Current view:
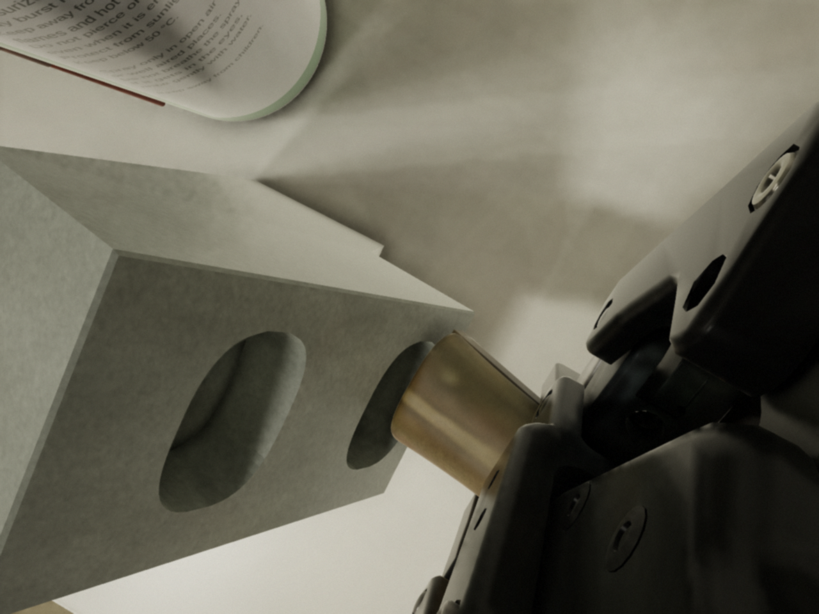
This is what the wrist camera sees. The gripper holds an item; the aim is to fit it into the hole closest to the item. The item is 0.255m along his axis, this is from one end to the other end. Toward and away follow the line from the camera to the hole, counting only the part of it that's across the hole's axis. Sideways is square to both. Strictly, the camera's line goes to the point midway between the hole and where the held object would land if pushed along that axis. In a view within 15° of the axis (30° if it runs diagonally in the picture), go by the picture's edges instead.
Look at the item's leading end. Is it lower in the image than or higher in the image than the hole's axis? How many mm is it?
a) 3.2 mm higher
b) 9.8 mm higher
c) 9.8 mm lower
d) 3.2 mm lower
b

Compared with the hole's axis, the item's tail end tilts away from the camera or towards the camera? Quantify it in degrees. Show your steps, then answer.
If it were straight, the item would be seen about 67° from end-on
It's seen about 65° from end-on
Its tail end leans 67 - 65 = 2° towards the camera, so its leading end points away from the camera
Final answer: 2 deg towards

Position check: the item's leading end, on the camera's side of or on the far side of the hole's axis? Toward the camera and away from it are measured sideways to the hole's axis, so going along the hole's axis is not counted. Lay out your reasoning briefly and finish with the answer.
Leading end at [427, 382], hole at [394, 406]
Gap along the axis ≈ 3.2 mm
Pushed straight in, it lands at [417, 376]
Its miss has a component of 2.6 px away from the camera
Scale that way ≈ 1.6 px/mm
Offset = 2.6 / 1.6 = 1.6 mm
Final answer: far side

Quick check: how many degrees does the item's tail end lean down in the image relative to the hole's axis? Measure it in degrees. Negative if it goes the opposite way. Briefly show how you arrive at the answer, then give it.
Leading end at [427, 382]
20 mm back along its center line: [485, 428]
If it were straight, that would be at [489, 424]
The difference has a component of 5.5 px down in the image
At about 4.1 px/mm, that's 5.5 / 4.1 = 1.3 mm
Its tail end leans asin(1.3 / 20) = 4° that way, so its leading end points up in the image
Final answer: 4

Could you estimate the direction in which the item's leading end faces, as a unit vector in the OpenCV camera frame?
[-0.70, -0.50, 0.50]

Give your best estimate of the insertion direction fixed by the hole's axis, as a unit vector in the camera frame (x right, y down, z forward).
[-0.75, -0.46, 0.48]

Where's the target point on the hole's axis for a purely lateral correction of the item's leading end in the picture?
[403, 412]

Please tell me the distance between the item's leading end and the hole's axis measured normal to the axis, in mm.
10.0
